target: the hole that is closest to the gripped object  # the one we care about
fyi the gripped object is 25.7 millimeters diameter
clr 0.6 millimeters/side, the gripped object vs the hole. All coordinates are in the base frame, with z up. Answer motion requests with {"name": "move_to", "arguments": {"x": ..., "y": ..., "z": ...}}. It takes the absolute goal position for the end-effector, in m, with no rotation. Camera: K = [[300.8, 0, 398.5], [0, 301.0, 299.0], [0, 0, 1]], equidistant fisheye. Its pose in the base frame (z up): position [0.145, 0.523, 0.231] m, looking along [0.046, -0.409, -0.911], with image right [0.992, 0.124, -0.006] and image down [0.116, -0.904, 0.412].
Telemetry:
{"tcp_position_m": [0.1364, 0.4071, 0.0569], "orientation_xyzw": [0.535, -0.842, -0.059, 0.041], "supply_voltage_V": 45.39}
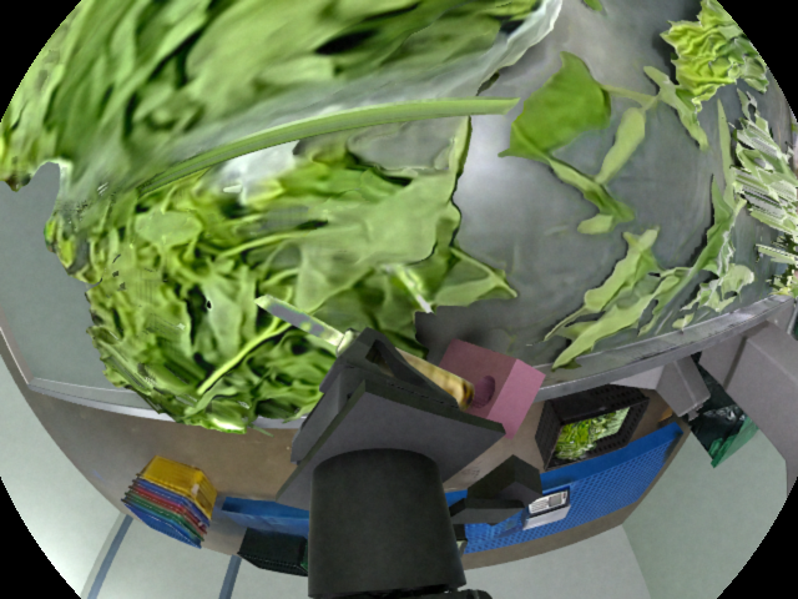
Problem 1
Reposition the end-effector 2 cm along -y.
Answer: {"name": "move_to", "arguments": {"x": 0.1364, "y": 0.3871, "z": 0.0569}}
